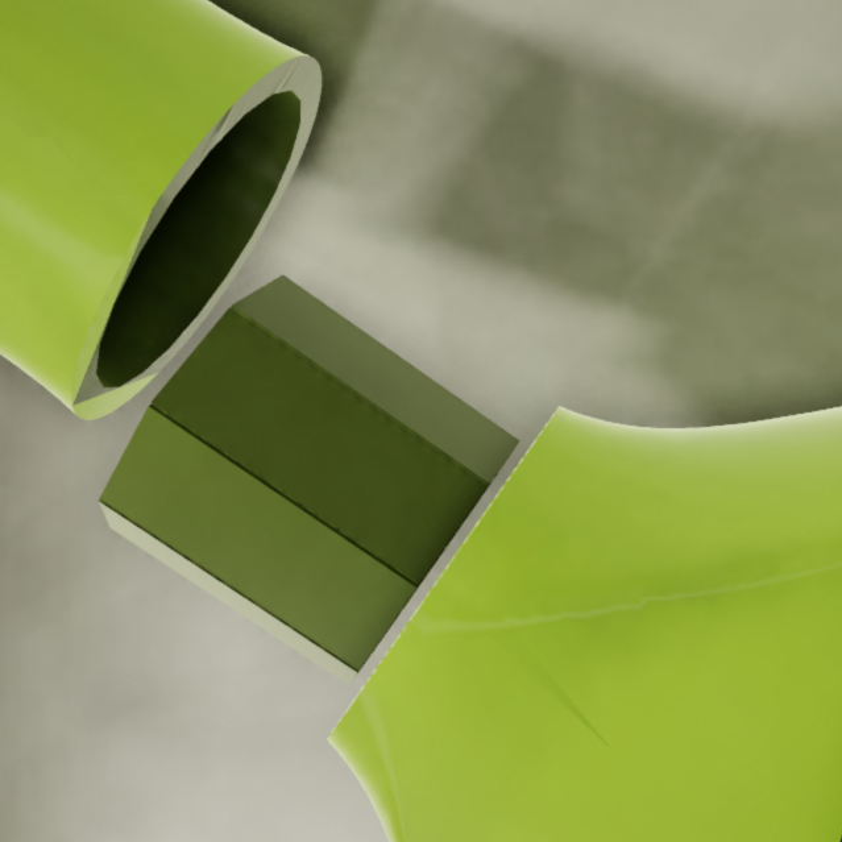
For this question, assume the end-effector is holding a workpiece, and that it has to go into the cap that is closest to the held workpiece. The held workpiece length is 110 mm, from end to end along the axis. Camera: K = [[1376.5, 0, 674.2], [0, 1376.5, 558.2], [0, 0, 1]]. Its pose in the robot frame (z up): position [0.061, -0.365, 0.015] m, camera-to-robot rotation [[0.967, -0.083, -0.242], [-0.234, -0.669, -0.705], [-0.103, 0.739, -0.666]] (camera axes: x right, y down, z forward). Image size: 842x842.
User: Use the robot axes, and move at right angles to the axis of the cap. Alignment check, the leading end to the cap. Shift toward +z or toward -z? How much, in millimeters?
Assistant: 3.4 mm -z
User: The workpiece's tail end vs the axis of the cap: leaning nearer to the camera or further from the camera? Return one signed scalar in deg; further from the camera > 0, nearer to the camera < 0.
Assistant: -1
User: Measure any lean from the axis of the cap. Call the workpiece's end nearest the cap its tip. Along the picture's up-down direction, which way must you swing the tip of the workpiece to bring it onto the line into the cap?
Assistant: Downward
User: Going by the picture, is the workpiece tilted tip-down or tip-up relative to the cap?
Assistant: tip-up
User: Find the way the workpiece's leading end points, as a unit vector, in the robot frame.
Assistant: [-0.70, 0.67, -0.25]
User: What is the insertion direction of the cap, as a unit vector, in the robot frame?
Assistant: [-0.71, 0.67, -0.21]
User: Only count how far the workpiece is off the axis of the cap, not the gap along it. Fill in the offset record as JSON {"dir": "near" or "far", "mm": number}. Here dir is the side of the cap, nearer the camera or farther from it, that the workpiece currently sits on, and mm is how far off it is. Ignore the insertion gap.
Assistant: {"dir": "far", "mm": 1.7}
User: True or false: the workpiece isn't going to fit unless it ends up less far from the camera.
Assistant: True
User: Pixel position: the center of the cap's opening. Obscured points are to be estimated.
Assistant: (202, 242)
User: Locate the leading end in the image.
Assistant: (195, 401)
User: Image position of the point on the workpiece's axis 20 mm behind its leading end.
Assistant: (541, 637)
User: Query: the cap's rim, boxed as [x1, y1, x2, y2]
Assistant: [95, 91, 300, 384]
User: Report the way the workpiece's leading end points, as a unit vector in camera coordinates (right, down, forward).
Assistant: [-0.81, -0.57, -0.14]
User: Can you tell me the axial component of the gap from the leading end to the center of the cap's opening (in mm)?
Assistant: 3.4
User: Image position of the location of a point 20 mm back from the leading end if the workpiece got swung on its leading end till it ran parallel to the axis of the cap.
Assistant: (548, 625)
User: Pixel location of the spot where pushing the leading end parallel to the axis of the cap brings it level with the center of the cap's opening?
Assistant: (133, 361)
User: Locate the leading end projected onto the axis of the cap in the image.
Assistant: (266, 284)
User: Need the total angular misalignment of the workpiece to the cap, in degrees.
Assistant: 2
